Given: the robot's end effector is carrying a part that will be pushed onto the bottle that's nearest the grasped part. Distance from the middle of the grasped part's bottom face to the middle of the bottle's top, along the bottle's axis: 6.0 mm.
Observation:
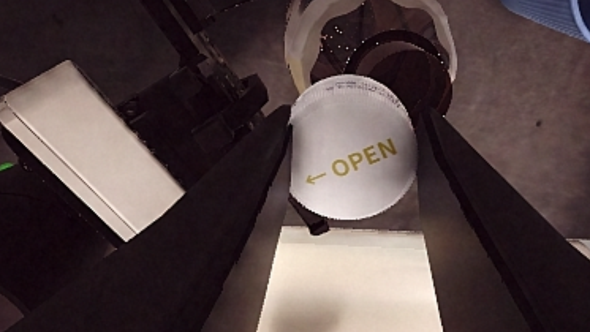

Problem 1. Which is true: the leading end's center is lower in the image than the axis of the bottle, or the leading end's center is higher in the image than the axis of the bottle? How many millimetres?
6.9 mm lower
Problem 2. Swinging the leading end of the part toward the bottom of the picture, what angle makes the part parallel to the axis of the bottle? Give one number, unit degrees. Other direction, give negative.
+1
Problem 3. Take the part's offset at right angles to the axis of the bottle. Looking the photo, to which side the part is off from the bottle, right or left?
Left
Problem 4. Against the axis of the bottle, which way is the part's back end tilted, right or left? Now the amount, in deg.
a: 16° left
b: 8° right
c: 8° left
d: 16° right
c
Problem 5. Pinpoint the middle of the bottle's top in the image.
(407, 96)
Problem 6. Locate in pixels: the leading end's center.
(348, 133)
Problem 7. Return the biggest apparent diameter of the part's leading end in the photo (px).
123
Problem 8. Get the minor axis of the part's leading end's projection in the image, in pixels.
112
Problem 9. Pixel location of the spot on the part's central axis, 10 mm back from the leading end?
(348, 151)
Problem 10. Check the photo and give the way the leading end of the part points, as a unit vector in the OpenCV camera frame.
[-0.03, -0.36, 0.93]
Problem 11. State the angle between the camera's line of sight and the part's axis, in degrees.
23
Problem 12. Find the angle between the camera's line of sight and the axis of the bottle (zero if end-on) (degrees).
24
